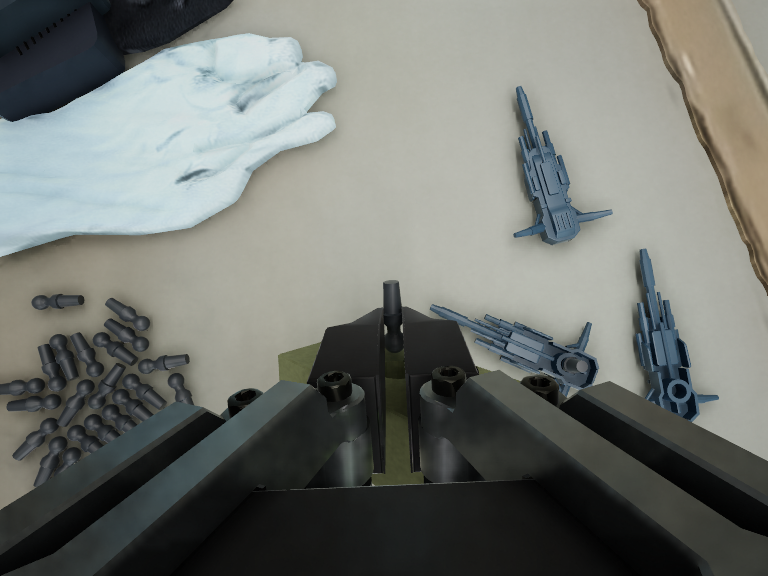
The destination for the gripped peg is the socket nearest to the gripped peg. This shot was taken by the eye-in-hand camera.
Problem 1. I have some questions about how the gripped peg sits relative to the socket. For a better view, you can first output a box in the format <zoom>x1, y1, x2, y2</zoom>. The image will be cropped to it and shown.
<zoom>290, 250, 450, 410</zoom>
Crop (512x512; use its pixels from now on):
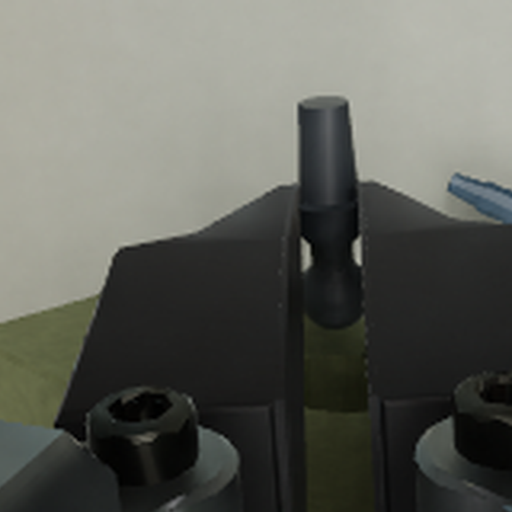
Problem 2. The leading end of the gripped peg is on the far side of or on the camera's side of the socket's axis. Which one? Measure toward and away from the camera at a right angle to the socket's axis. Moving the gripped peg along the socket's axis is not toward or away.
Far side
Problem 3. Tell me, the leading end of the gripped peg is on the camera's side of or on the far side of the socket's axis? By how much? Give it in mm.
9.8 mm to the far side
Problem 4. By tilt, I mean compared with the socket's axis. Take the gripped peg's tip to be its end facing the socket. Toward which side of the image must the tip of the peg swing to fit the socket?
Left
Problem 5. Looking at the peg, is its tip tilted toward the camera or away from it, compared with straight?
away
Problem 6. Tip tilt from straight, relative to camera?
3.0° away from the camera.
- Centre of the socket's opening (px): [345, 382]
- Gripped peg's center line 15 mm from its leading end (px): [328, 182]
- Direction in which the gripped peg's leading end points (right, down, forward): [0.06, 0.96, 0.27]
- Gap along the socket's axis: 1.6 mm
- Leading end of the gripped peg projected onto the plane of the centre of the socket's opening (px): [336, 342]
